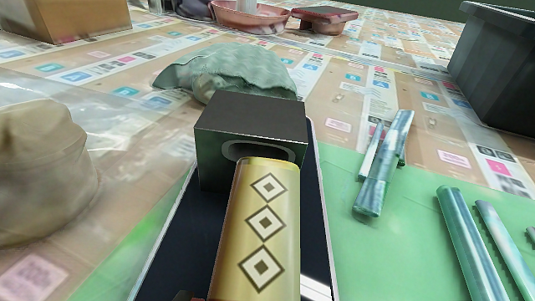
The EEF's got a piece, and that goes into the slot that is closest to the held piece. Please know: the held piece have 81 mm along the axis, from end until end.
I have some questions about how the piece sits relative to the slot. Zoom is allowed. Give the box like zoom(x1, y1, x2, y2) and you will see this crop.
zoom(100, 31, 370, 301)
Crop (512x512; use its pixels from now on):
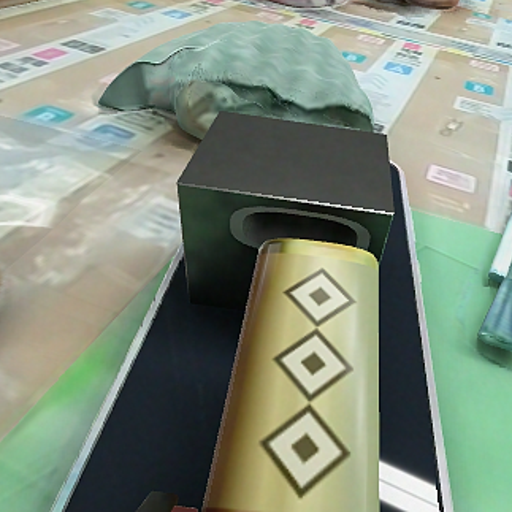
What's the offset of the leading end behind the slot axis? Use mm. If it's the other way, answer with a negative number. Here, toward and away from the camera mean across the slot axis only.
-6.1
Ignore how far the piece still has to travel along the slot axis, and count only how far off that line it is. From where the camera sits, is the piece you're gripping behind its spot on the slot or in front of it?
In front
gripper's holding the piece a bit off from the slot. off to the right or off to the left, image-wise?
to the right
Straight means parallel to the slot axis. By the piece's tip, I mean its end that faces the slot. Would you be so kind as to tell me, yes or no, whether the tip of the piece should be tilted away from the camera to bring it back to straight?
Yes
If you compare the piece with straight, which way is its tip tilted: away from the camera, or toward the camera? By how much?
Toward the camera, 10.4 degrees
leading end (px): x=319, y=252
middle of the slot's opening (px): x=299, y=234
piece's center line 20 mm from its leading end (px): x=309, y=343
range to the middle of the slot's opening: 10.3 cm
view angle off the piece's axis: 52.5 degrees
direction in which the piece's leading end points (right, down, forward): [0.09, -0.75, 0.65]
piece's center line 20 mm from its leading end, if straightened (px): x=309, y=331
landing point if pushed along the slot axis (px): x=323, y=216
